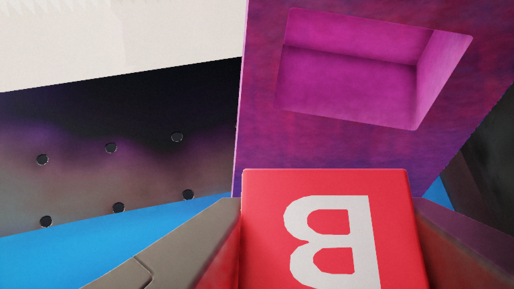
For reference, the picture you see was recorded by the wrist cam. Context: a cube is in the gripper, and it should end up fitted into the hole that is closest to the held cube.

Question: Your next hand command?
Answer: Swing the cube's rear end 8° left and 10° away from the camera, pivoting on its leading end. Turn it 6° clockwise, as seen from its rear end. Move the cube 5.9 mm right and 17.3 mm towards the camera. Then push it straight in.
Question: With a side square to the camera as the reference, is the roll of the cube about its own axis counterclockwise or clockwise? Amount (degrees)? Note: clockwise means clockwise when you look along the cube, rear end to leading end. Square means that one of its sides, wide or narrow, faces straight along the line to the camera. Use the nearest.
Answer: clockwise, 6°
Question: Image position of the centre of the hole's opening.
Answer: [360, 76]
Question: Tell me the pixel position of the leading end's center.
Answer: [318, 212]
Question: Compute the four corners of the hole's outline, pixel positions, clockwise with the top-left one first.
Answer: [289, 6], [475, 35], [415, 131], [271, 108]
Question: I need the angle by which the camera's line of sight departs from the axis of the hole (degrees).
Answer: 53°
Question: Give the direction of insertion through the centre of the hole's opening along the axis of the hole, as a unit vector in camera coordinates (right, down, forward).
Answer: [0.14, -0.86, 0.49]
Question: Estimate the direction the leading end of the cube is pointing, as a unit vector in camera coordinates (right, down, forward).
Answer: [0.01, -0.76, 0.65]
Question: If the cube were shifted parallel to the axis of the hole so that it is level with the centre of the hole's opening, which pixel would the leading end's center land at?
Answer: [327, 122]
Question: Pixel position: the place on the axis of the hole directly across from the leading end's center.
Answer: [354, 175]
